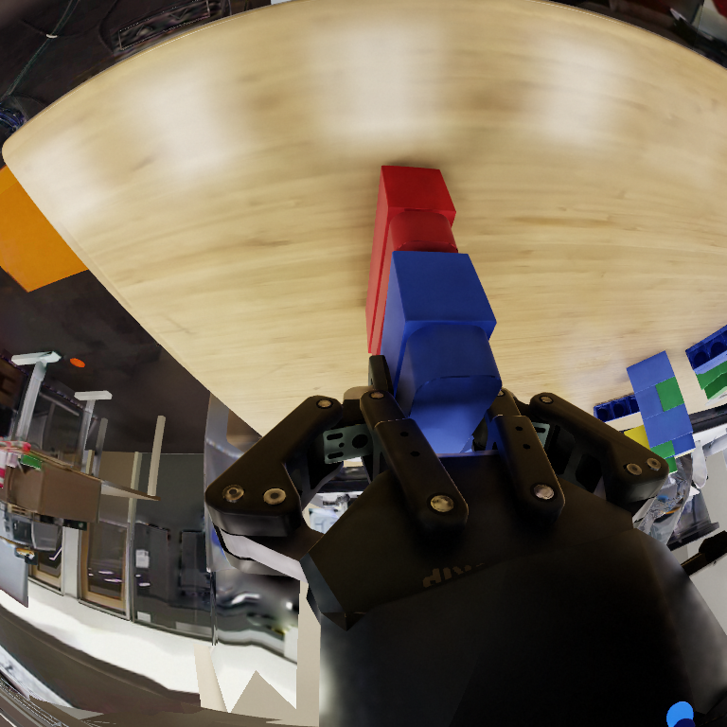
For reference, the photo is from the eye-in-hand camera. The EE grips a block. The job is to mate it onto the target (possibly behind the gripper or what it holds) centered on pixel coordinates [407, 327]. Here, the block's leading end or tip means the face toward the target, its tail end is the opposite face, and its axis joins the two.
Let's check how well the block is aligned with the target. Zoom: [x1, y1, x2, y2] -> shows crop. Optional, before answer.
[270, 150, 630, 510]
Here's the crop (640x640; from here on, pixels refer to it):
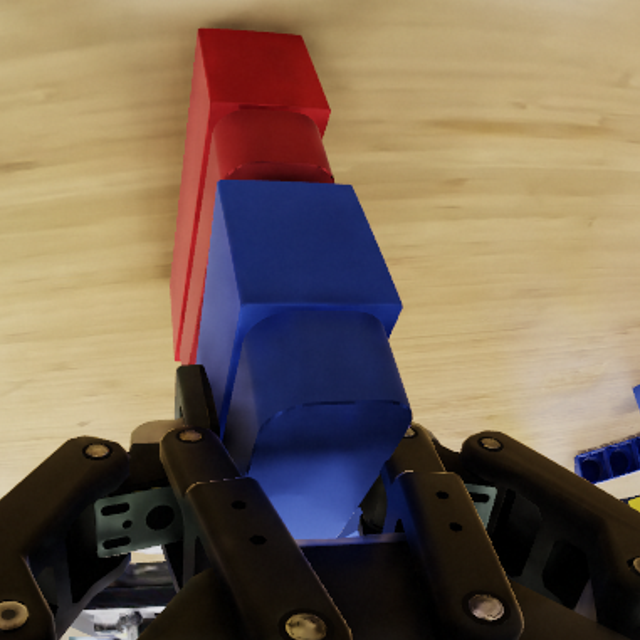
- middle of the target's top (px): (243, 315)
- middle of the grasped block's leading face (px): (249, 360)
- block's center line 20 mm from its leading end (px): (258, 418)
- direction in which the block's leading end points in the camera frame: [-0.06, -0.80, 0.60]
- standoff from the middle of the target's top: 16.1 mm
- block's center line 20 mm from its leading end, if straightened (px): (256, 423)
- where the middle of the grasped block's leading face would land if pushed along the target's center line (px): (243, 314)
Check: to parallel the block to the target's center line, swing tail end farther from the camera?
yes
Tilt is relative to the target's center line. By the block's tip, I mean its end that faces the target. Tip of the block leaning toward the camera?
No
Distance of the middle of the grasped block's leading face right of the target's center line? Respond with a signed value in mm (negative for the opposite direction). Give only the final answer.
-0.2
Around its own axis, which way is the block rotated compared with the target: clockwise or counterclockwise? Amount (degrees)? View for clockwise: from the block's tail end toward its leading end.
1° counterclockwise
